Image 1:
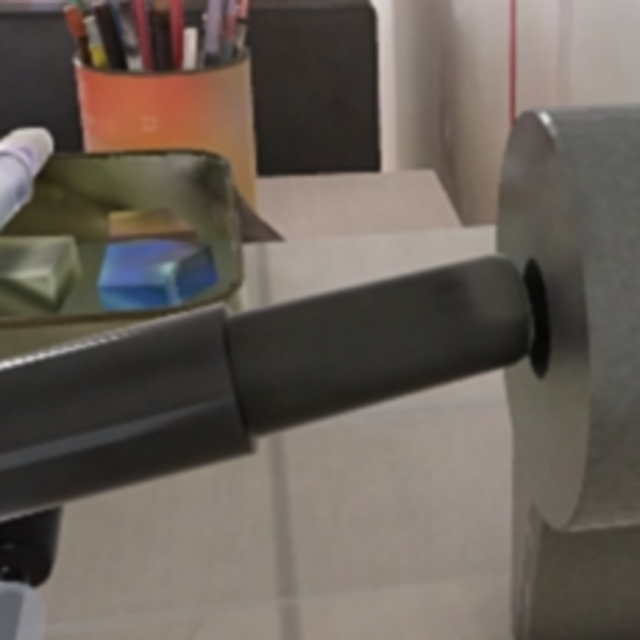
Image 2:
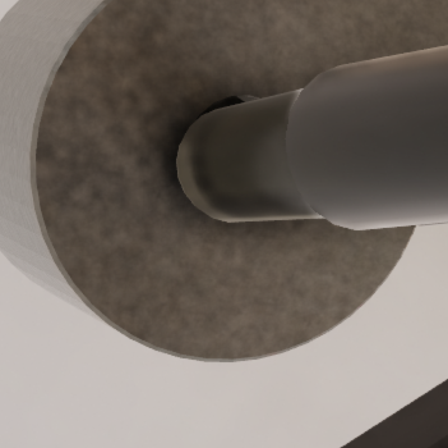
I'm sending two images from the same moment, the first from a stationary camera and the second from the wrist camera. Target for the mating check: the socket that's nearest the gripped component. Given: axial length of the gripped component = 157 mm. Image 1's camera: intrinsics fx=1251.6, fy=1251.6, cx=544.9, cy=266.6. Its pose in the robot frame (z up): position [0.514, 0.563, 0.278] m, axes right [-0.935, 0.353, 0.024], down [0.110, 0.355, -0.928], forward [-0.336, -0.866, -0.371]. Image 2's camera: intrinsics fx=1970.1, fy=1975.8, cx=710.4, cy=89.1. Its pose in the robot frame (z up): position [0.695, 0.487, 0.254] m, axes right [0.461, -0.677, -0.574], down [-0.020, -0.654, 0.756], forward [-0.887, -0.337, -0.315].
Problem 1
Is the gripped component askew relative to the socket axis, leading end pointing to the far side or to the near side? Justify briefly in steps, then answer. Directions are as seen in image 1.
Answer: If it were straight, the gripped component would be seen about 78° from end-on
It's seen about 82° from end-on
Its rear end leans 82 - 78 = 4° to the far side, so its leading end points to the near side
Answer: near side

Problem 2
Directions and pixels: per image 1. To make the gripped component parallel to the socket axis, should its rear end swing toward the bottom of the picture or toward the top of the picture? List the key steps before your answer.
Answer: Leading end at [526, 301]
50 mm back along its center line: [70, 421]
If it were straight, that would be at [50, 335]
The difference has a component of 87.8 px toward the bottom of the picture
At about 9.64 px/mm, that's 87.8 / 9.64 = 9.1 mm
Its rear end leans asin(9.1 / 50) = 10° that way, so its leading end points toward the top of the picture
Answer: up

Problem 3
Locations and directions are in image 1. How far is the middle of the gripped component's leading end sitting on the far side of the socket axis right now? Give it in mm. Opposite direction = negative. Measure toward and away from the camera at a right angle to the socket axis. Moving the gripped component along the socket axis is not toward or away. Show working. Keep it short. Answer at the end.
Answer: Image 1: leading end at [526, 301], socket at [535, 318]
Image 2: leading end at [219, 167], socket at [243, 156]
Let g be the gap along the axis, d the offset away from image 1's camera, and s the offset downward in image 1
s ≈ -1.9 mm
In image 1 it looks 0.8 mm out along the axis: 0.98 g + 0.21 d = 0.8
In image 2 it looks -2.3 mm out along the axis: 0.35 g + 0.94 d + 0.01 s = -2.3
Solving: g = 1.5 mm, d = -3.0 mm
Answer: -3.0

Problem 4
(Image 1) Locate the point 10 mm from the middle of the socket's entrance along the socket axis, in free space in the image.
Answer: [448, 324]

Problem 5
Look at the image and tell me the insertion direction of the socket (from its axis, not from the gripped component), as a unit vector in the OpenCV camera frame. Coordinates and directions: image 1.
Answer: [0.97, -0.06, 0.22]

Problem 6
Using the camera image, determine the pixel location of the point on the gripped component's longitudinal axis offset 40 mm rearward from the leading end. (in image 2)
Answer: [399, 142]

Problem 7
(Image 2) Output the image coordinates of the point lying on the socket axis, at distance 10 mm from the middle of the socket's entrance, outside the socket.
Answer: [275, 165]

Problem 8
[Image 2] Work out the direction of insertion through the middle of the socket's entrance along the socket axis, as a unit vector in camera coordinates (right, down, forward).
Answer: [-0.55, -0.07, 0.84]

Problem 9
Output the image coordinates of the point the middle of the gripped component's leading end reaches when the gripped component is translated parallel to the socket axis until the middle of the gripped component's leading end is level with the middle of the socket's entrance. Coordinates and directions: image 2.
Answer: [214, 166]

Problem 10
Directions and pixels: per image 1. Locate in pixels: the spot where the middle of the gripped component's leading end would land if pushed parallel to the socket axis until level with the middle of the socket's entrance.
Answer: [540, 300]
